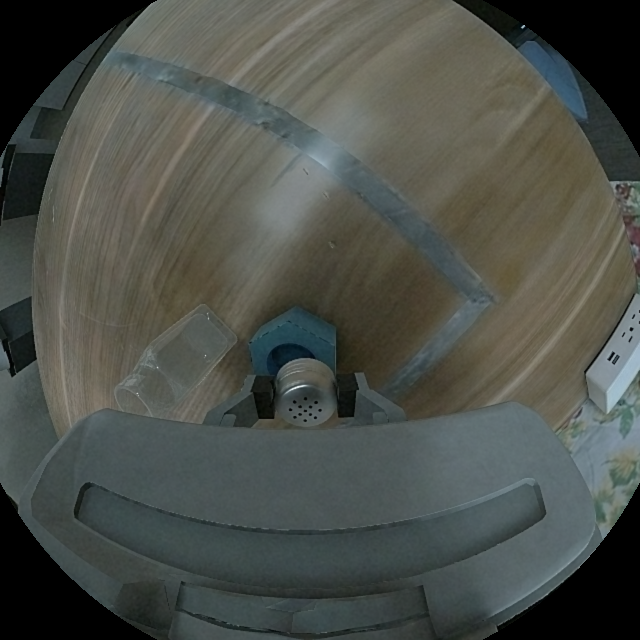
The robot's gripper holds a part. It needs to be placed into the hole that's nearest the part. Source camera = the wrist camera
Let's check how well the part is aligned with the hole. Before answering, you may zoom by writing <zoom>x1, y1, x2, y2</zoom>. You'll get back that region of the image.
<zoom>240, 310, 380, 450</zoom>
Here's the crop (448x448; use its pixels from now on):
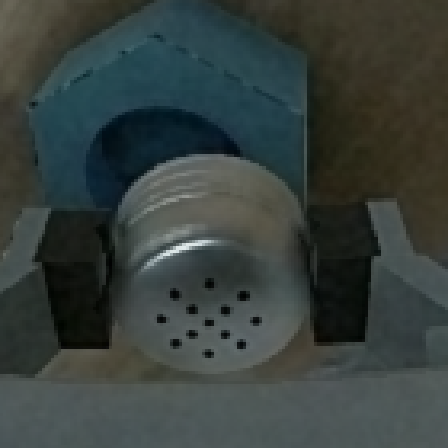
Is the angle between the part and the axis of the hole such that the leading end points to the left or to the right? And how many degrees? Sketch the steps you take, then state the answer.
Leading end at [210, 235]
20 mm back along its center line: [209, 312]
If it were straight, that would be at [193, 312]
The difference has a component of 15.0 px to the right
At about 6.63 px/mm, that's 15.0 / 6.63 = 2.3 mm
Its tail end leans asin(2.3 / 20) = 7° that way, so its leading end points to the left
So: Left, 7°
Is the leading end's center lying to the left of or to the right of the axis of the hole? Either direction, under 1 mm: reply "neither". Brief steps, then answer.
Leading end at [210, 235], hole at [166, 181]
Gap along the axis ≈ 21.6 mm
Pushed straight in, it lands at [224, 170]
Its miss has a component of 52.8 px to the right
Scale that way ≈ 5.09 px/mm
Offset = 52.8 / 5.09 = 10.4 mm
So: Right
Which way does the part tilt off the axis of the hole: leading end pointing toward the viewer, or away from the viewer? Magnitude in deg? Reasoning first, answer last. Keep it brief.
Leading end at [210, 235]
20 mm back along its center line: [209, 312]
If it were straight, that would be at [193, 312]
The difference has a component of 3.9 px toward the viewer
At about 4.79 px/mm, that's 3.9 / 4.79 = 0.8 mm
Its tail end leans asin(0.8 / 20) = 2° that way, so its leading end points away from the viewer
So: Away, 2°
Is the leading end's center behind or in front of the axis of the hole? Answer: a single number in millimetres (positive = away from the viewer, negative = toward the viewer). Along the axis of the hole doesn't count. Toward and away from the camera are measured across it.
-6.2
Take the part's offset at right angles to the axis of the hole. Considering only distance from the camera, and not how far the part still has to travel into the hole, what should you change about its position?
Move it farther from the camera
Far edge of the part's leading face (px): [189, 305]
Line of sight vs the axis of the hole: 34°
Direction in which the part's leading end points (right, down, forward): [-0.04, -0.36, 0.93]
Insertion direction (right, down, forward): [0.08, -0.37, 0.93]
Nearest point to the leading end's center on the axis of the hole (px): [145, 246]
